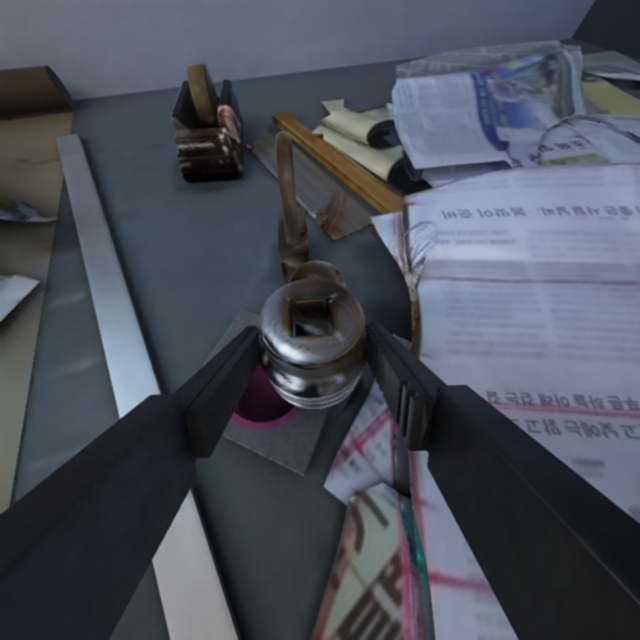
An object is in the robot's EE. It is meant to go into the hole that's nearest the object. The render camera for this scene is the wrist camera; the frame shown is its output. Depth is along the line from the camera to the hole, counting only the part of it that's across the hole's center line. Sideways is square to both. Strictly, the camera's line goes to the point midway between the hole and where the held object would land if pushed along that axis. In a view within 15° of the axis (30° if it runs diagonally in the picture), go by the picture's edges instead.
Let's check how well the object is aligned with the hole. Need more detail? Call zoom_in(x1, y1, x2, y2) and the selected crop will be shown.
zoom_in(180, 210, 490, 520)
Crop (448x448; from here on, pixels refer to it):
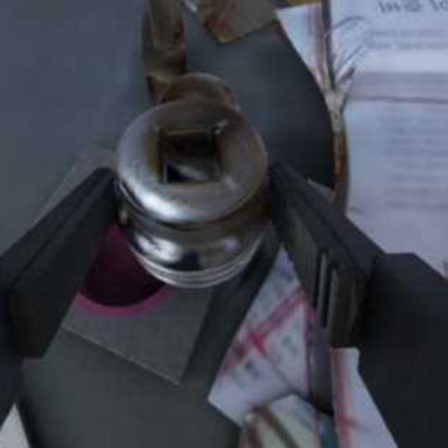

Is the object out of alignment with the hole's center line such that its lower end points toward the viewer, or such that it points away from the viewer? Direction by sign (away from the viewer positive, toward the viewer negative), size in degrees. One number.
-4

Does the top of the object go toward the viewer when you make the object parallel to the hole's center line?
yes

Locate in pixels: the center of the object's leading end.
(194, 218)

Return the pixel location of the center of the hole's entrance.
(123, 243)

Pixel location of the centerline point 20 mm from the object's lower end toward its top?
(192, 190)

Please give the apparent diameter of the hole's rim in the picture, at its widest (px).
122

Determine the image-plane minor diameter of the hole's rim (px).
110

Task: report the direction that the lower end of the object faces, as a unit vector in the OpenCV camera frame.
[0.00, 0.53, 0.85]

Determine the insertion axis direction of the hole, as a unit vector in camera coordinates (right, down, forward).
[-0.02, 0.48, 0.88]

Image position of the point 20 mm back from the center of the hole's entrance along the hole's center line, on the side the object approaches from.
(112, 228)

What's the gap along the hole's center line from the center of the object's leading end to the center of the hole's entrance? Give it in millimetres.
25.4 mm

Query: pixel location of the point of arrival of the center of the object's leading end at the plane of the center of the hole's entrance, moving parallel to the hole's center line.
(194, 239)

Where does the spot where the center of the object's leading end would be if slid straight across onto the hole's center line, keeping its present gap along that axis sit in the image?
(108, 223)
